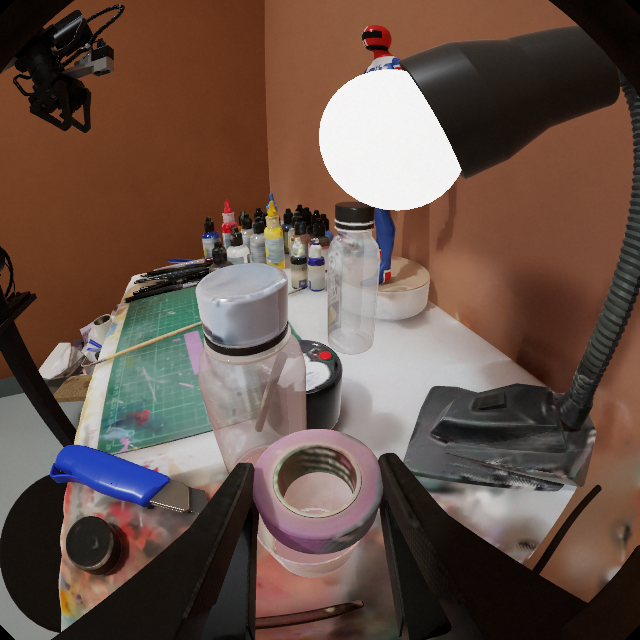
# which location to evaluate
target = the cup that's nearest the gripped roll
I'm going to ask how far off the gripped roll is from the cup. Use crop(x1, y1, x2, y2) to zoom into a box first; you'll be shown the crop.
crop(160, 380, 420, 640)
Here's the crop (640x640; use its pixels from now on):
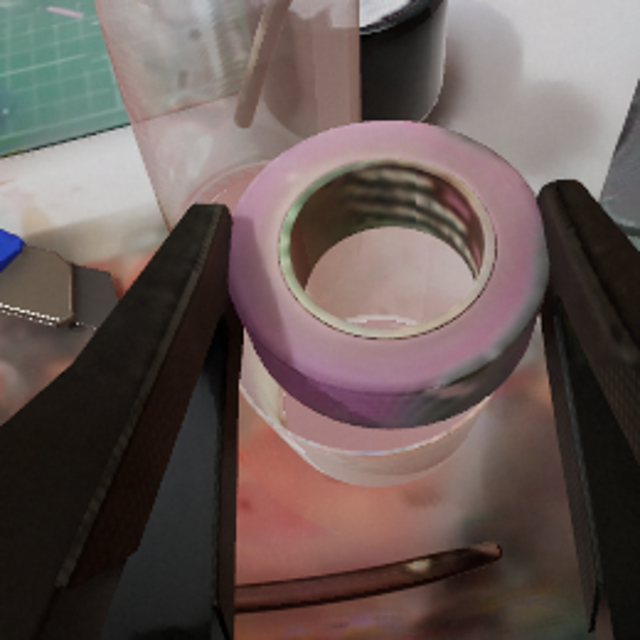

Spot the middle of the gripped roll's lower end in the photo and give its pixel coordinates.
[390, 297]

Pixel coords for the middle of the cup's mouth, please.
[367, 321]

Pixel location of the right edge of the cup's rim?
[508, 306]

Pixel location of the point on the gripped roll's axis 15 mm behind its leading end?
[387, 249]

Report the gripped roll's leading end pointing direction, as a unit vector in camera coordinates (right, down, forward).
[0.02, 0.86, 0.50]

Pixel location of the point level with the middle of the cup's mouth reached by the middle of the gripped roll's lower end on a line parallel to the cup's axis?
[394, 366]

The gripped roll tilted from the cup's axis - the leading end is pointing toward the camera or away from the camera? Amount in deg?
toward, 1 deg

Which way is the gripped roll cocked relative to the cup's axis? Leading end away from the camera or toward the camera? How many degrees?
toward, 1 deg

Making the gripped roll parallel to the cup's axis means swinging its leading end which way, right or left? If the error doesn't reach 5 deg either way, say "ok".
ok

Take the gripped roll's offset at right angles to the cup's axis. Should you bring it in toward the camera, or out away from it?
Out away from it

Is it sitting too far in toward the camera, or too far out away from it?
Too far in toward the camera
